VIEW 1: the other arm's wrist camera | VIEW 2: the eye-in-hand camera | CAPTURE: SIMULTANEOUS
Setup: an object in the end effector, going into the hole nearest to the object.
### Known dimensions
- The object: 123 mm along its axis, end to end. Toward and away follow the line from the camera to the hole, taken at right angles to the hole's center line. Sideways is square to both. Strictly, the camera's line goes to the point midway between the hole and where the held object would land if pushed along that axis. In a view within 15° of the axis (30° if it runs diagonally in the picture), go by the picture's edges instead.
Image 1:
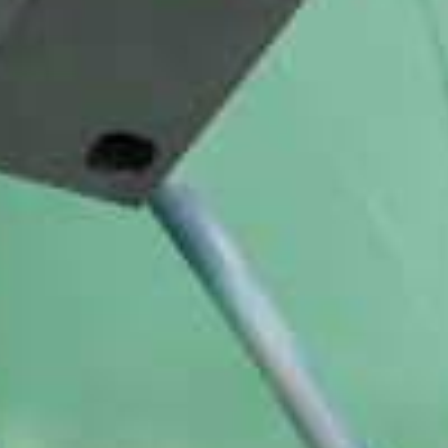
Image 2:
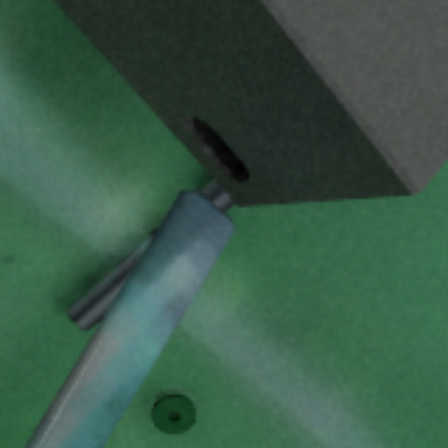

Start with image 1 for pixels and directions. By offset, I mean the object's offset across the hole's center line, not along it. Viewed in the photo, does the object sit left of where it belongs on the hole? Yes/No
No
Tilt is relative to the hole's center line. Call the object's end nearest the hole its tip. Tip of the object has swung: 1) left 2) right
1
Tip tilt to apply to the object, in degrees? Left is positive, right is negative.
-6°
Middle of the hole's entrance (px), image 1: (121, 155)
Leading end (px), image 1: (168, 194)
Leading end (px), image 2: (210, 206)
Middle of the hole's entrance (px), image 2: (216, 149)
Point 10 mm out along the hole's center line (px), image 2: (168, 208)
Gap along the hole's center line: 6.2 mm
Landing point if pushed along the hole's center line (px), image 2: (239, 170)
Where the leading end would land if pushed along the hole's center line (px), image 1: (145, 155)
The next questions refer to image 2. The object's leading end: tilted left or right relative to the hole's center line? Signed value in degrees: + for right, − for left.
-8
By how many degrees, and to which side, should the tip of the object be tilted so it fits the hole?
8° to the right
